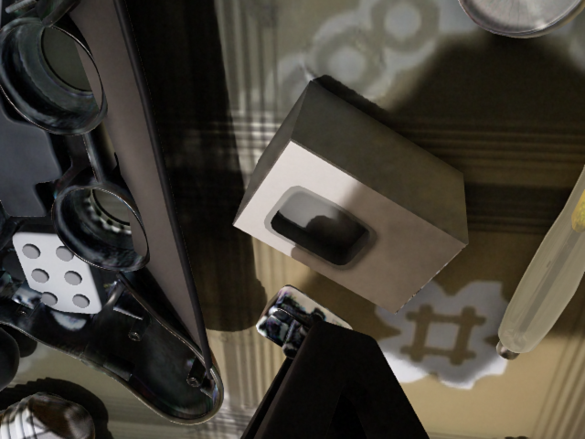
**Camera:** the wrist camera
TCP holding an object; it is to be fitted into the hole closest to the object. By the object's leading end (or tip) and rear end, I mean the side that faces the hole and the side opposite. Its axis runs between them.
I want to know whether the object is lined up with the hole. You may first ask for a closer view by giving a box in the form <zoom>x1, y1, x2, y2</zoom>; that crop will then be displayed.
<zoom>180, 110, 460, 390</zoom>
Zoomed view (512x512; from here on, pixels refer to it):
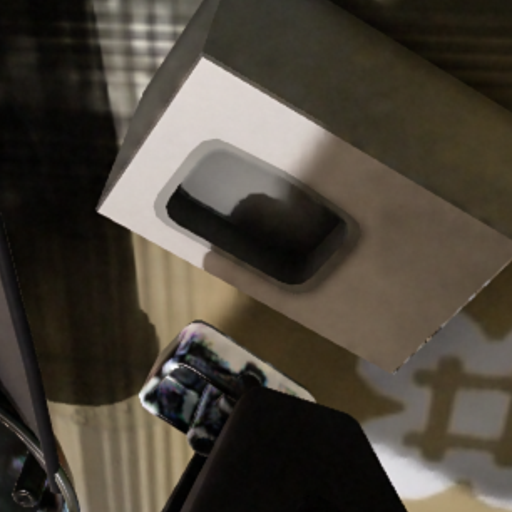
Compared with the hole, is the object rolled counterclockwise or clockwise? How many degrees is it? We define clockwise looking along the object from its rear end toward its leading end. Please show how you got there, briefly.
Across its leading end, its midline runs from (172, 336) to (301, 420)
Matched to the hole, that would run from (171, 337) to (302, 420)
So it's rolled about 0°
Answer: 0°
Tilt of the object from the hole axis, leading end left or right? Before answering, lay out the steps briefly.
Leading end at (237, 379)
10 mm back along its center line: (215, 438)
If it were straight, that would be at (224, 441)
The difference has a component of 9.9 px left
At about 8.75 px/mm, that's 9.9 / 8.75 = 1.1 mm
Its rear end leans asin(1.1 / 10) = 6° that way, so its leading end points right
Answer: right
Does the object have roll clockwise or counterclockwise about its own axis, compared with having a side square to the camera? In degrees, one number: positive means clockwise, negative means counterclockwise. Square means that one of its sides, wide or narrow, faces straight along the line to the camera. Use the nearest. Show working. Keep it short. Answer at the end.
Across its leading end, its midline runs from (172, 336) to (301, 420)
Square to the camera, that would run from (164, 350) to (311, 407)
So it's rolled about 17° clockwise
Answer: 17
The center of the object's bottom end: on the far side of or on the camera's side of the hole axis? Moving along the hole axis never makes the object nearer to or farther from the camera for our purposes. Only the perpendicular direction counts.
far side
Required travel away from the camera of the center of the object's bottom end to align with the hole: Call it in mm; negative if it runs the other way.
-10.2
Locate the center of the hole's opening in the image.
(257, 218)
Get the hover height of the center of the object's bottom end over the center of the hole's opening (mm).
18.8
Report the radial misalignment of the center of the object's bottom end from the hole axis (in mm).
10.3
